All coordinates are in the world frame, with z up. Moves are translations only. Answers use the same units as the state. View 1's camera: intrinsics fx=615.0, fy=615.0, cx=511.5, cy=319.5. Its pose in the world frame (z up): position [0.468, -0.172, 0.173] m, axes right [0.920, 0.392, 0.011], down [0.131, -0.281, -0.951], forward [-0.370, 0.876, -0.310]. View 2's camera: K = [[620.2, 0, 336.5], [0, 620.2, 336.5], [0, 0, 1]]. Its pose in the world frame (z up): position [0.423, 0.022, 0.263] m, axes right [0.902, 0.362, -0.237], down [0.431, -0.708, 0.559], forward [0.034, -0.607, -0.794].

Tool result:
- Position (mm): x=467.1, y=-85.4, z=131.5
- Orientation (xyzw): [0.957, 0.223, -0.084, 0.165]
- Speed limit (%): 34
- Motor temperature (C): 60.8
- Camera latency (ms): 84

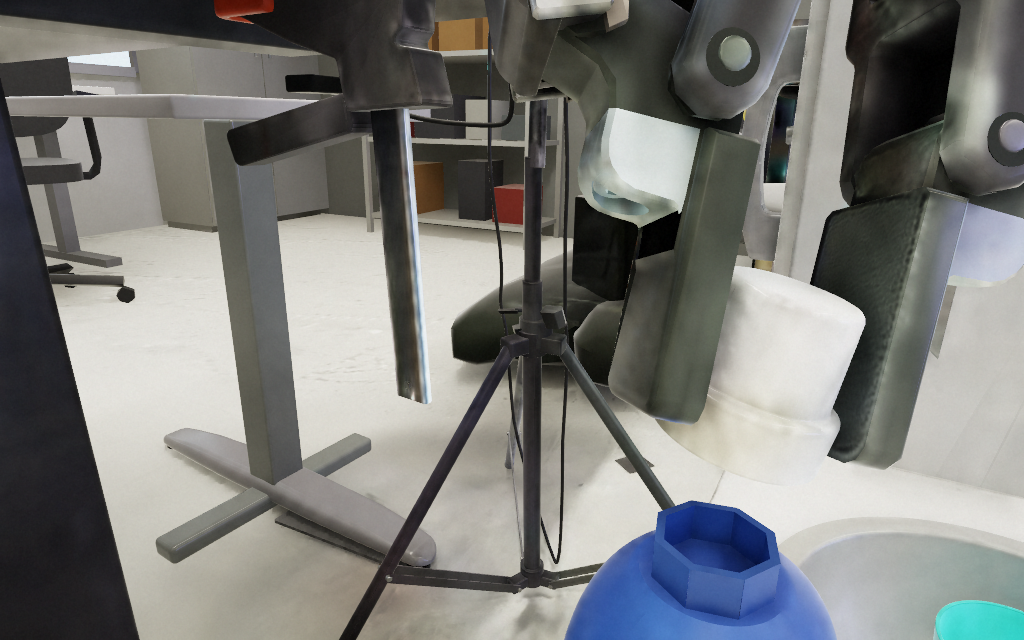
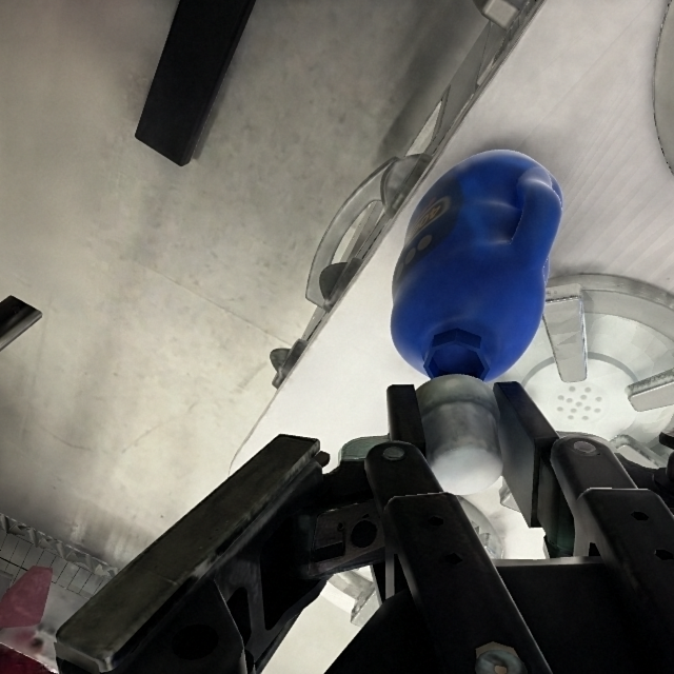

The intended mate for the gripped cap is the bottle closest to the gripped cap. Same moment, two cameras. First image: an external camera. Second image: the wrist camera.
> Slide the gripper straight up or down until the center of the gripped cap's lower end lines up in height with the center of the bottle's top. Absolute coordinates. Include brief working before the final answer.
Now at x=467.1, y=-85.4, z=131.5
Move by x=0.0, y=0.0, z=-17.8
x: 467.1 + 0.0 = 467.1
y: -85.4 + 0.0 = -85.4
z: 131.5 - 17.8 = 113.7
Answer: x=467.1, y=-85.4, z=113.7
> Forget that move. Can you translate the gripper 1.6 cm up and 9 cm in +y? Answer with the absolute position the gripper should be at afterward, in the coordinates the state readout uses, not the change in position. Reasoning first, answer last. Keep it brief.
Now at x=467.1, y=-85.4, z=131.5
Move by x=0.0, y=90.0, z=16.0
x: 467.1 + 0.0 = 467.1
y: -85.4 + 90.0 = 4.6
z: 131.5 + 16.0 = 147.5
Answer: x=467.1, y=4.6, z=147.5
